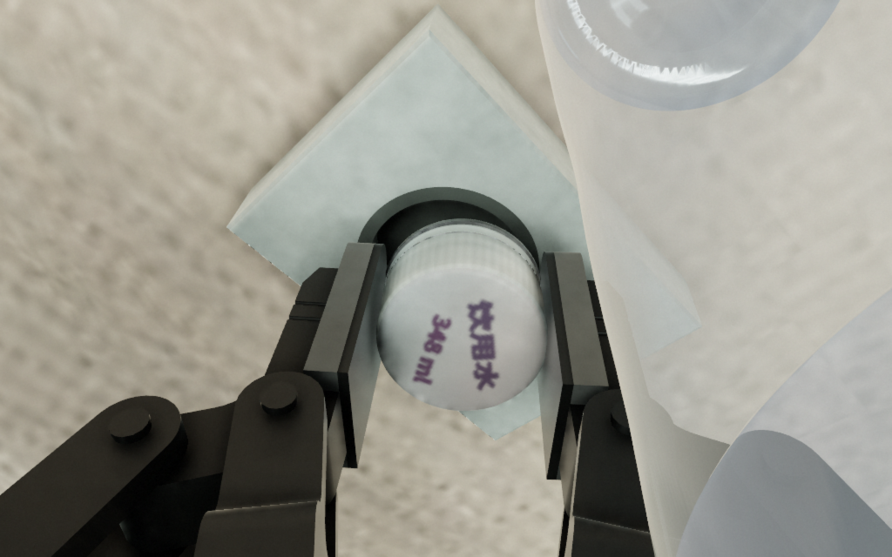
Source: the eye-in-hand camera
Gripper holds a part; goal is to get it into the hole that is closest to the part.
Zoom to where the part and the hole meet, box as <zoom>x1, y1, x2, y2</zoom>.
<zoom>310, 40, 630, 360</zoom>
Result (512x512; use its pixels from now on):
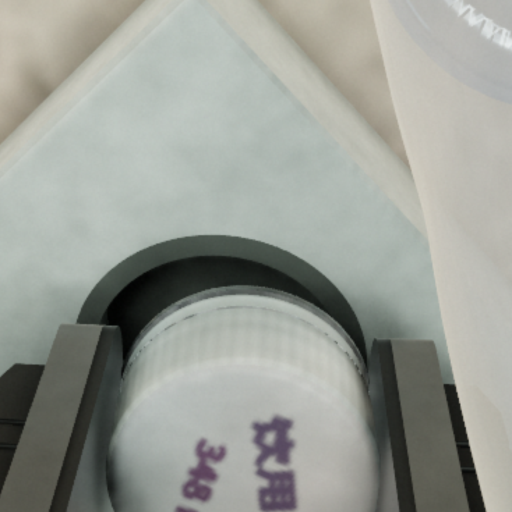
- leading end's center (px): [244, 402]
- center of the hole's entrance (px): [218, 365]
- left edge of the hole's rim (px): [93, 351]
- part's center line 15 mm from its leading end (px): [239, 465]
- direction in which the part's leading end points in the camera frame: [0.06, -0.45, 0.89]
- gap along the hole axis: 9.6 mm
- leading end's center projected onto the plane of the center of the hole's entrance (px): [248, 358]
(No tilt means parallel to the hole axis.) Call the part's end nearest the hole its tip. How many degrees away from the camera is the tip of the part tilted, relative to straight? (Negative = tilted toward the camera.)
9°
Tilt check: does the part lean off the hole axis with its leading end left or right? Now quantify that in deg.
0 degrees
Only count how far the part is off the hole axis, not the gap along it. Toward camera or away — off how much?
1.7 mm toward the camera.
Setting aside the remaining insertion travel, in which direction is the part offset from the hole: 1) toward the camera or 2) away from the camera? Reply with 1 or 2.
1
